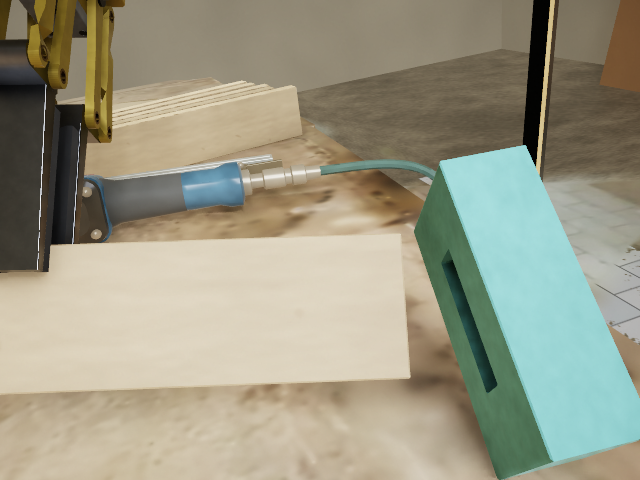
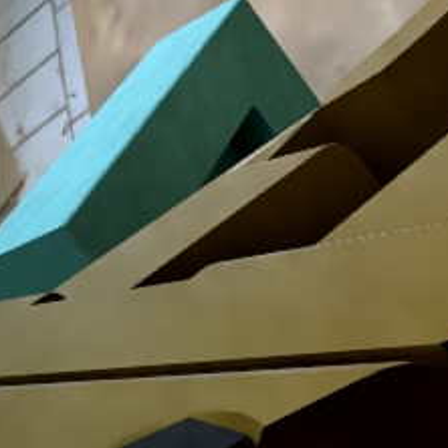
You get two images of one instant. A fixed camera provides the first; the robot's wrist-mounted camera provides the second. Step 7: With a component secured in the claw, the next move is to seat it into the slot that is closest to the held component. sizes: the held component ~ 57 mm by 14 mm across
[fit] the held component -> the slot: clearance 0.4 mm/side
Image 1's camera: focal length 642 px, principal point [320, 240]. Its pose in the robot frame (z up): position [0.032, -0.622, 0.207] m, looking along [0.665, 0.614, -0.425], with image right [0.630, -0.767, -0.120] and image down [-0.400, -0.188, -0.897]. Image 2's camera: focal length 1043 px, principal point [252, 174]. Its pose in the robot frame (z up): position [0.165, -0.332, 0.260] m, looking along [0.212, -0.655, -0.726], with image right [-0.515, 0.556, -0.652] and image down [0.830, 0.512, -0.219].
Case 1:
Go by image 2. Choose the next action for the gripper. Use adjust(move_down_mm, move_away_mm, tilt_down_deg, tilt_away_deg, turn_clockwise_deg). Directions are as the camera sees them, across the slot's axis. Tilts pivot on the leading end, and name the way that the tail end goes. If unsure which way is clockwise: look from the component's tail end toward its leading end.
adjust(-1.2, 10.8, -6, 10, -13)
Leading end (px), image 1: [403, 305]
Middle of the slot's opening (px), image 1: [467, 319]
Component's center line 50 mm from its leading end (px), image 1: [278, 310]
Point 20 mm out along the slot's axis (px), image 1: [420, 330]
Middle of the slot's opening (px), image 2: [233, 181]
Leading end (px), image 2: [285, 164]
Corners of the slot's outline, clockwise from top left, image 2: [253, 104], [283, 144], [210, 270], [174, 226]
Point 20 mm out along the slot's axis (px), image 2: [291, 156]
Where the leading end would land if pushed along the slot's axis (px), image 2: [212, 195]
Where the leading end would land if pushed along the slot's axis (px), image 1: [460, 293]
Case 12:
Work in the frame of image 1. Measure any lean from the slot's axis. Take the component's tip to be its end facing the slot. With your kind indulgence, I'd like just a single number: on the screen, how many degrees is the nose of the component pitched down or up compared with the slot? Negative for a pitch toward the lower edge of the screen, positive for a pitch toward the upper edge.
-10.3°
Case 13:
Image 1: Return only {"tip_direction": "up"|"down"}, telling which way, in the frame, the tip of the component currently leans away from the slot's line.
{"tip_direction": "down"}
